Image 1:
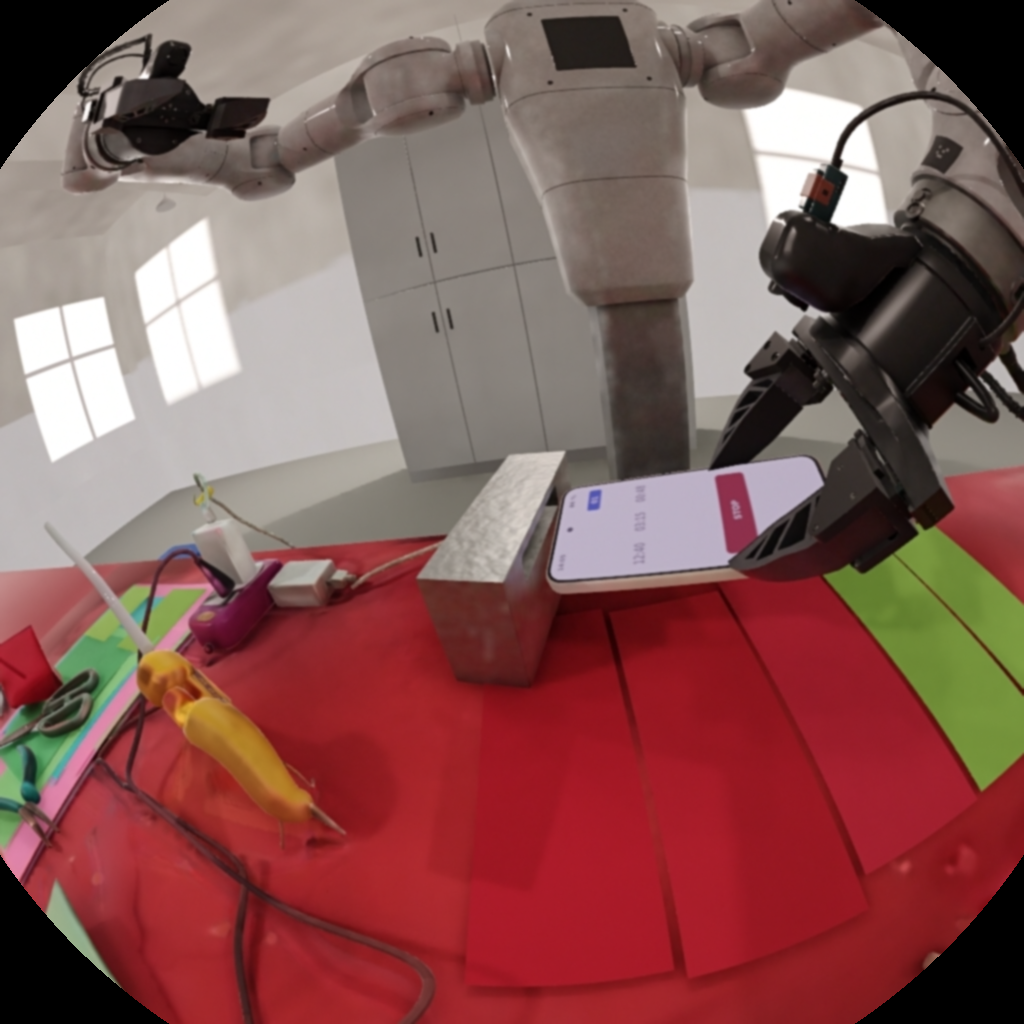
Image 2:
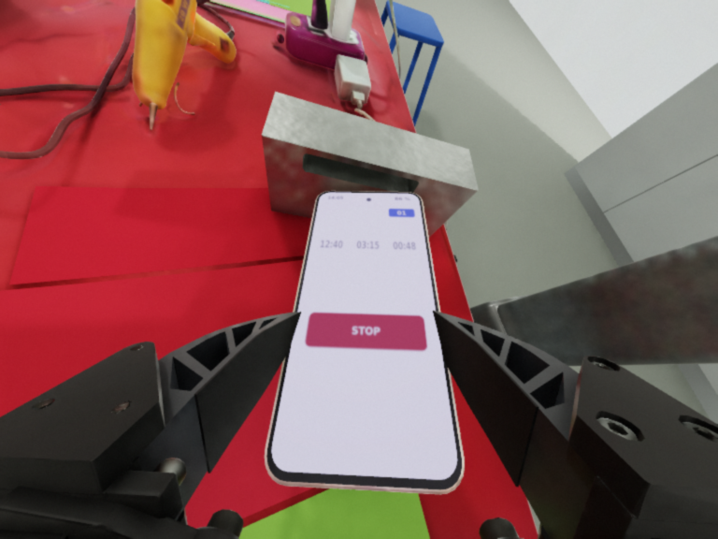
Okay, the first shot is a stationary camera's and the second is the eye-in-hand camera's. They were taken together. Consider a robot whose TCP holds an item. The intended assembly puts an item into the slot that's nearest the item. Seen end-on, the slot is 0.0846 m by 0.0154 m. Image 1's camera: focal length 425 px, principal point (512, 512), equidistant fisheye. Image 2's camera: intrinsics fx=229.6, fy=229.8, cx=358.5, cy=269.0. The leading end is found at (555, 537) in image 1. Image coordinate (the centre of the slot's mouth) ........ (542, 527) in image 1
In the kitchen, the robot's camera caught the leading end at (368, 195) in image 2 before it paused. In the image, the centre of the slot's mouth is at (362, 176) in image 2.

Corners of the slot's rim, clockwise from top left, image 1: (555, 483), (558, 504), (526, 583), (521, 558)
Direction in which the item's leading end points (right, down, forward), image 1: [-0.90, 0.12, 0.42]
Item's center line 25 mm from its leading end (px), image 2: (368, 218)
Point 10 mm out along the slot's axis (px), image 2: (361, 186)
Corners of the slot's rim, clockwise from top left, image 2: (303, 152), (420, 181), (410, 195), (302, 170)
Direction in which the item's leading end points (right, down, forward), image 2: [0.04, -0.84, 0.53]
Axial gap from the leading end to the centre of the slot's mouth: 4.1 mm
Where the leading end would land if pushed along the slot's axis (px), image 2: (369, 191)
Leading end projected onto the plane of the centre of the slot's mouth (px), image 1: (549, 537)

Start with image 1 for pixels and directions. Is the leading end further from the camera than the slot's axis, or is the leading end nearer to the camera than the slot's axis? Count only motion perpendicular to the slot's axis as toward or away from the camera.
Further

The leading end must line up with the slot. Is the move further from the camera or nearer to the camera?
Nearer

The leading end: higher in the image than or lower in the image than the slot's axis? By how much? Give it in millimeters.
6.2 mm lower

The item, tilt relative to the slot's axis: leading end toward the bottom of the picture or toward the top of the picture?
Down

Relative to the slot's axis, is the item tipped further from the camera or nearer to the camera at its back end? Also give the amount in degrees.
6° nearer

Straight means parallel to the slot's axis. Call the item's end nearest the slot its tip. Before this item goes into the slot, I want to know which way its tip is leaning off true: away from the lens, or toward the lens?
Away from the lens

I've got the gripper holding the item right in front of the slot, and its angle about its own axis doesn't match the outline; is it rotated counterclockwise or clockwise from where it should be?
It's rotated 16° counterclockwise from where it should be.

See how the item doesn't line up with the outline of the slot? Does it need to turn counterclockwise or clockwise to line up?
clockwise

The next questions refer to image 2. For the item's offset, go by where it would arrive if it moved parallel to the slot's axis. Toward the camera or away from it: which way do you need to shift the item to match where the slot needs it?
Toward
